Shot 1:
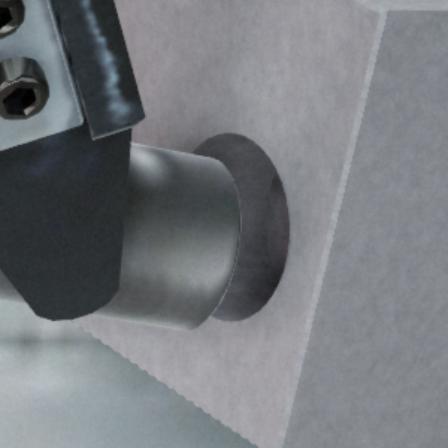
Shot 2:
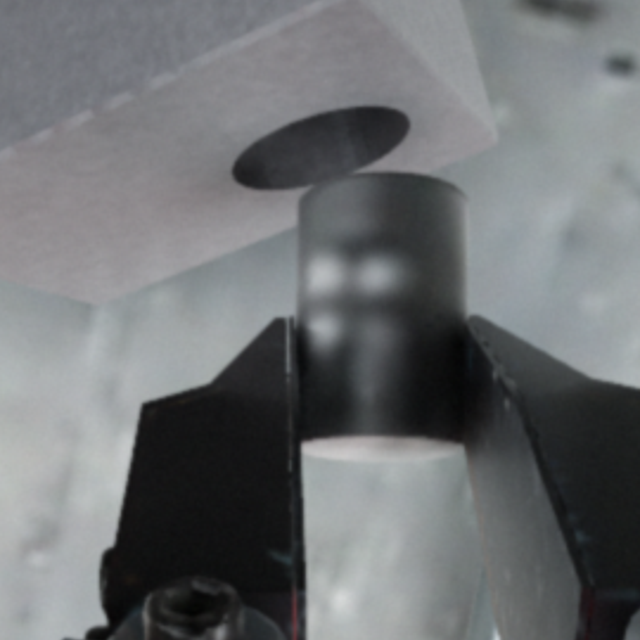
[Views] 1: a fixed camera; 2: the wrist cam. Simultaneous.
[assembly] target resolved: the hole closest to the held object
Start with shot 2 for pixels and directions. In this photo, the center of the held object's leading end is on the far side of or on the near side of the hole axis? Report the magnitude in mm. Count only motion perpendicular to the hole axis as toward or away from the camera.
Near side, 2 mm

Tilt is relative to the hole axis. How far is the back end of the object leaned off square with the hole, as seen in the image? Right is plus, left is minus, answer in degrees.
-15°

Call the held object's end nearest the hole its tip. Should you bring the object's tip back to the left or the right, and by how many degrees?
The left, 15°

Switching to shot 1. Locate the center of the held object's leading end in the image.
(202, 245)

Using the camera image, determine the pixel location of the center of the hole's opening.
(229, 227)

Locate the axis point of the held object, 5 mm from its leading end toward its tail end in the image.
(156, 237)

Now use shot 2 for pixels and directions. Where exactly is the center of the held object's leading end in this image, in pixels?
(383, 199)

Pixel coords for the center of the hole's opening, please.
(320, 150)

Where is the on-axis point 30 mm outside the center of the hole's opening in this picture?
(397, 433)

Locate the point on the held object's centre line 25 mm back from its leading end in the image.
(380, 448)

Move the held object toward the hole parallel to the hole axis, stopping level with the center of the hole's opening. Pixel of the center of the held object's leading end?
(364, 131)

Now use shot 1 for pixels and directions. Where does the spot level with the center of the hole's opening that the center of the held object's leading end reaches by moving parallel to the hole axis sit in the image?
(259, 243)

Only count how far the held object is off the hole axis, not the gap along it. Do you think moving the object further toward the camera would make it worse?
Yes

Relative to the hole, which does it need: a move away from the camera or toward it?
away

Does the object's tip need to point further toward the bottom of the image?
No

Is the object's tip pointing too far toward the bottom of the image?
Yes
